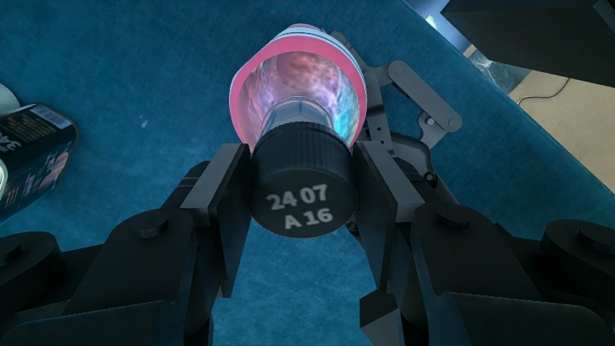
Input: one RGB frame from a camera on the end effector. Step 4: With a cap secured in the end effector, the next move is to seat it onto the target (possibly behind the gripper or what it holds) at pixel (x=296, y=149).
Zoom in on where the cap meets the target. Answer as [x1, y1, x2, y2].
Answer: [230, 90, 380, 240]
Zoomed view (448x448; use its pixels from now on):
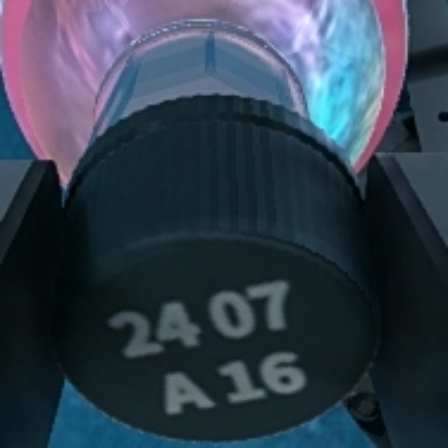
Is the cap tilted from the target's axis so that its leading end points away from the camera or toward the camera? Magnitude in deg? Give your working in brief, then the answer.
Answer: Leading end at [214, 217]
10 mm back along its center line: [215, 285]
If it were straight, that would be at [214, 261]
The difference has a component of 26.2 px away from the camera
At about 9.19 px/mm, that's 26.2 / 9.19 = 2.9 mm
Its tail end leans asin(2.9 / 10) = 17° that way, so its leading end points toward the camera
Answer: toward, 17 degrees
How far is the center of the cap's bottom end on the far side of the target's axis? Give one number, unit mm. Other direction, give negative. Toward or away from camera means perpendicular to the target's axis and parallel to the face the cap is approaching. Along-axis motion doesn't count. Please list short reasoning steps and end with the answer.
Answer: Leading end at [214, 217], target at [199, 179]
Gap along the axis ≈ 5.6 mm
Pushed straight on, it lands at [214, 196]
Its miss has a component of 17.2 px away from the camera
Scale that way ≈ 8.42 px/mm
Offset = 17.2 / 8.42 = 2.0 mm
Answer: 2.0
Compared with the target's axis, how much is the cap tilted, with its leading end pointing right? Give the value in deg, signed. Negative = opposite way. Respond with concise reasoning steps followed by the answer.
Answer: Leading end at [214, 217]
10 mm back along its center line: [215, 285]
If it were straight, that would be at [214, 261]
The difference has a component of 1.3 px right
At about 10.4 px/mm, that's 1.3 / 10.4 = 0.1 mm
Its tail end leans asin(0.1 / 10) = 1° that way, so its leading end points left
Answer: -1
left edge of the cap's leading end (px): [65, 217]
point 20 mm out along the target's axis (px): [197, 263]
